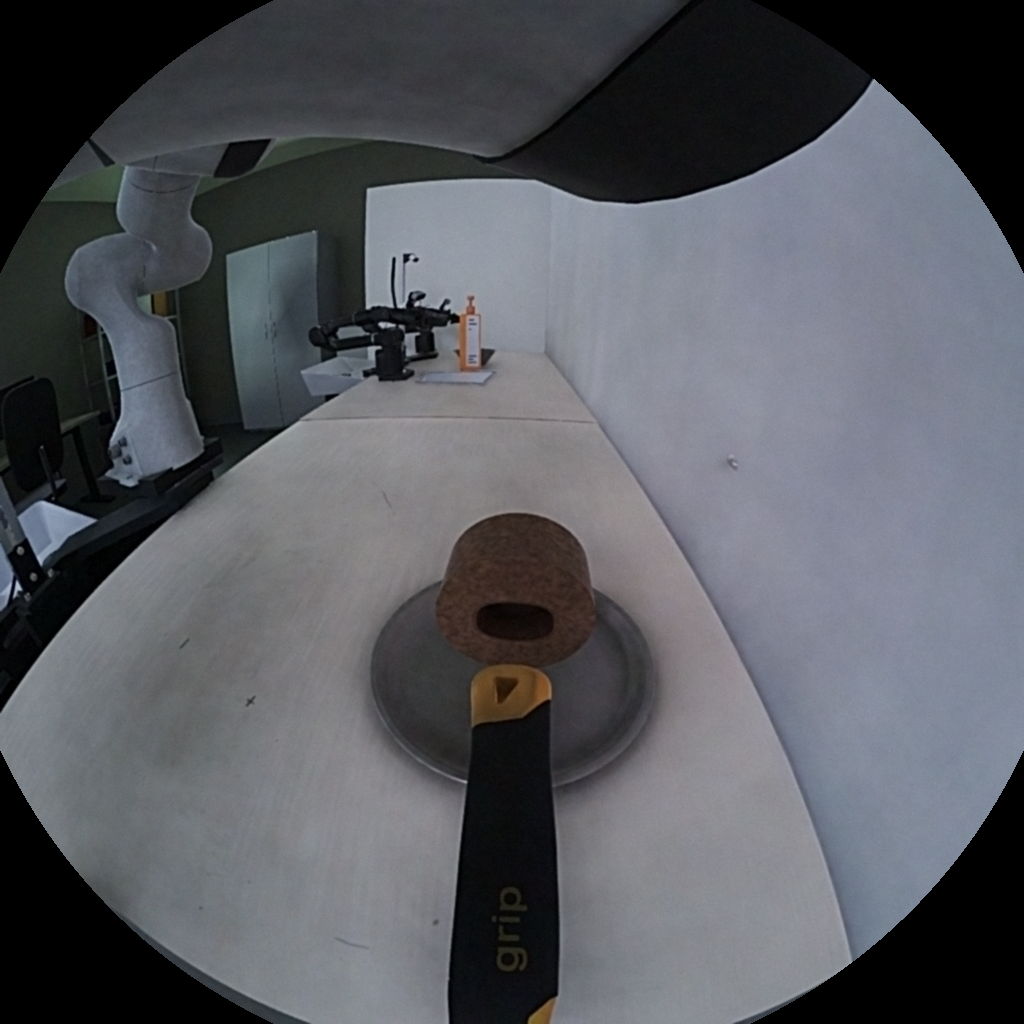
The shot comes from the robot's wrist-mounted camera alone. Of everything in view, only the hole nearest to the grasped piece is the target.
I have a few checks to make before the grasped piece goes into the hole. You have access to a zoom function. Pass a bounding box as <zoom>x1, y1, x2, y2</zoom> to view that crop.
<zoom>310, 510, 770, 970</zoom>
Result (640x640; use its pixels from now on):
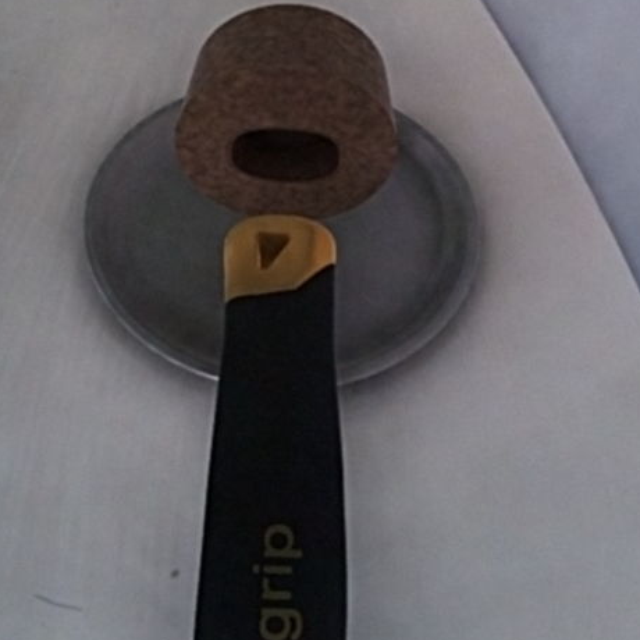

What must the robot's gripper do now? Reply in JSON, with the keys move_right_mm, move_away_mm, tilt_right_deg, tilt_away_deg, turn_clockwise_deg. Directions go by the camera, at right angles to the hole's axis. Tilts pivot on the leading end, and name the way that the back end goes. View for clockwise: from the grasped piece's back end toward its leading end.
{"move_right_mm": -0.1, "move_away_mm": -7.7, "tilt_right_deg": -1, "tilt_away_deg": 6, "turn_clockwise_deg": 0}
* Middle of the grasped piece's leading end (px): x=280, y=231
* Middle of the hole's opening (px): x=285, y=156
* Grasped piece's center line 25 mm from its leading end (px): x=278, y=288
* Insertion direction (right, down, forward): [0.05, -0.49, 0.87]
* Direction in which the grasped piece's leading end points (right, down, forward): [0.03, -0.40, 0.92]
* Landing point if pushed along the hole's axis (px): x=284, y=170
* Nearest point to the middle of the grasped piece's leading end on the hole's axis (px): x=280, y=217
